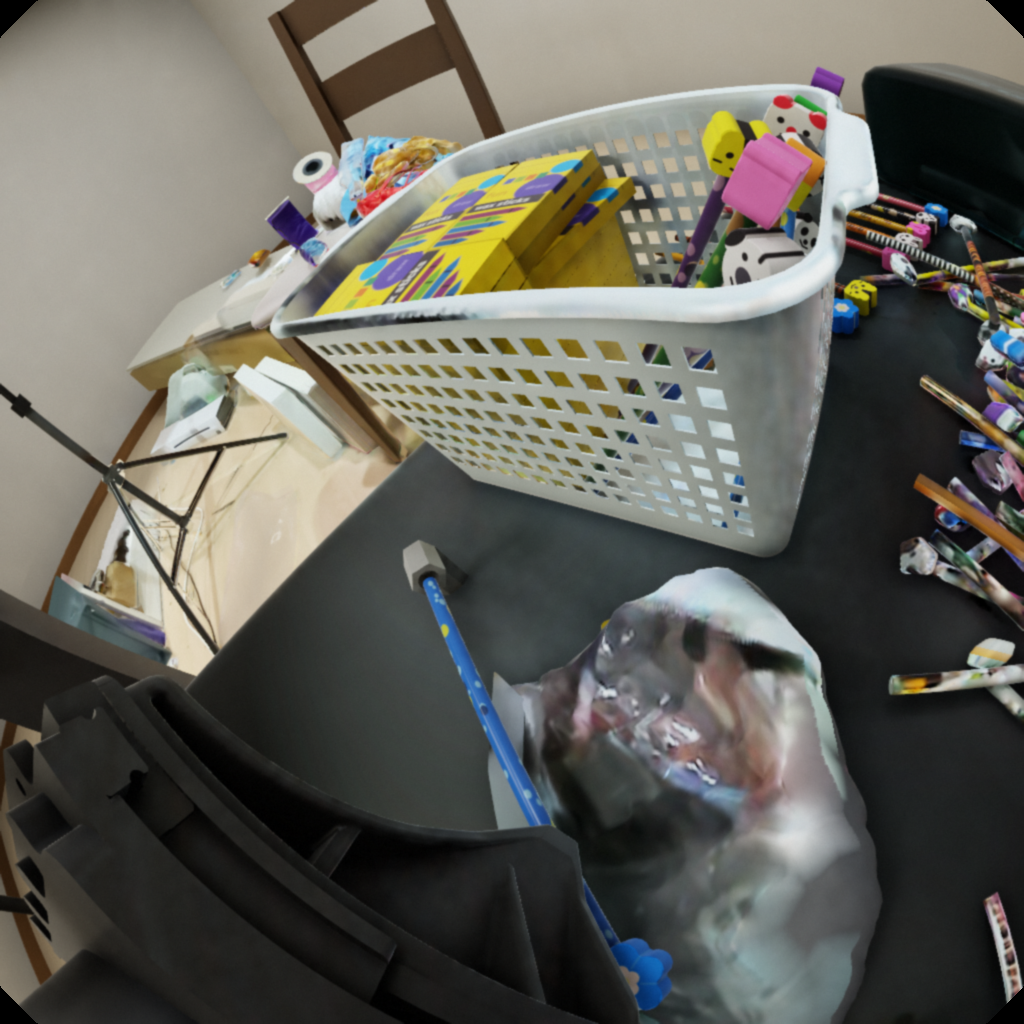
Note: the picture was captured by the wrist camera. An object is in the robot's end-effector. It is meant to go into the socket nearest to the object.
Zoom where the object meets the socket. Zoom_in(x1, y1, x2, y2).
zoom_in(370, 530, 470, 630)
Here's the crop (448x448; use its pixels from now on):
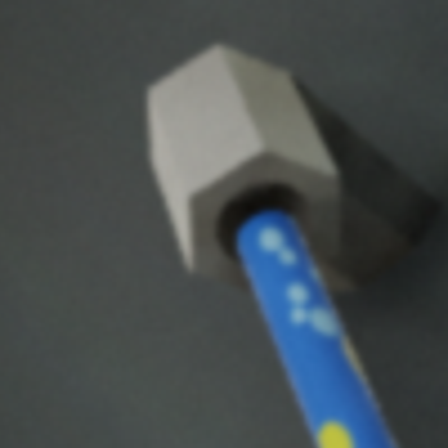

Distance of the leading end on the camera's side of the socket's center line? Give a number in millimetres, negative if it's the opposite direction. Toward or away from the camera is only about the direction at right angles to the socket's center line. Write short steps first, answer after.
Leading end at [267, 236], socket at [265, 225]
Gap along the axis ≈ 2.1 mm
Pushed straight in, it lands at [263, 226]
Its miss has a component of 0.2 px farther from the camera
Scale that way ≈ 7.7 px/mm
Offset = 0.2 / 7.7 = 0.0 mm
So: 0.0

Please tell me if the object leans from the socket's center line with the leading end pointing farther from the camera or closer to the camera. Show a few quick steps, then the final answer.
If it were straight, the object would be seen about 34° from end-on
It's seen about 40° from end-on
Its back end leans 40 - 34 = 6° farther from the camera, so its leading end points closer to the camera
So: Closer
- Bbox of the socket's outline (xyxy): [216, 182, 313, 267]
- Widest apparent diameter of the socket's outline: 99 px
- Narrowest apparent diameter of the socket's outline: 82 px
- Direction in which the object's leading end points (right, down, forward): [-0.38, -0.48, 0.79]
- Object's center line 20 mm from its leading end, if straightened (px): [311, 340]
